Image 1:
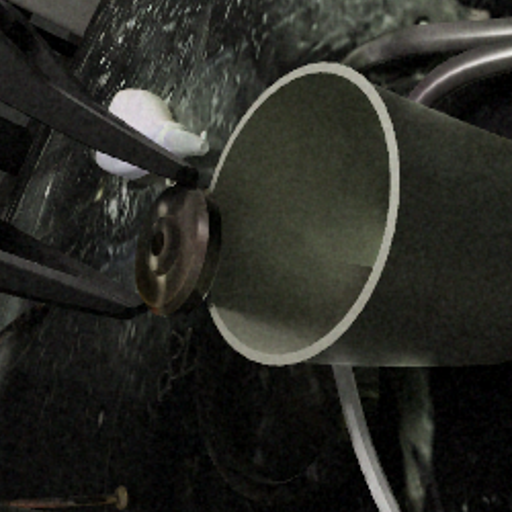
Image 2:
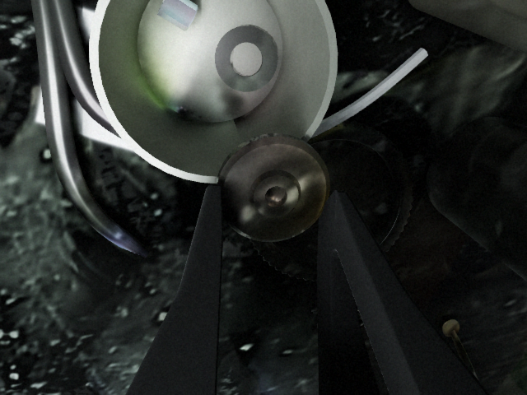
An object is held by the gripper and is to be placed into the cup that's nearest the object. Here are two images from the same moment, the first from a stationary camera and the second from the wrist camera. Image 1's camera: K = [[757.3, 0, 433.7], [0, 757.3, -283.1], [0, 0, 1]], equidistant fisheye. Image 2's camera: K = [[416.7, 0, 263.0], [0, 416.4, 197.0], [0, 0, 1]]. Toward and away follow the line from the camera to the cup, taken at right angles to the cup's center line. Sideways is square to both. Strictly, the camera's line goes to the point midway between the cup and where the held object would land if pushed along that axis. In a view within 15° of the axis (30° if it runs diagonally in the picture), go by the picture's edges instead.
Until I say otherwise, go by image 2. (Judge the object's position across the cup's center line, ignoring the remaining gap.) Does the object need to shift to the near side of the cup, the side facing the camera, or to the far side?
near
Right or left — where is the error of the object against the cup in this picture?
Right
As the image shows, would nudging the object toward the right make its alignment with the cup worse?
Yes
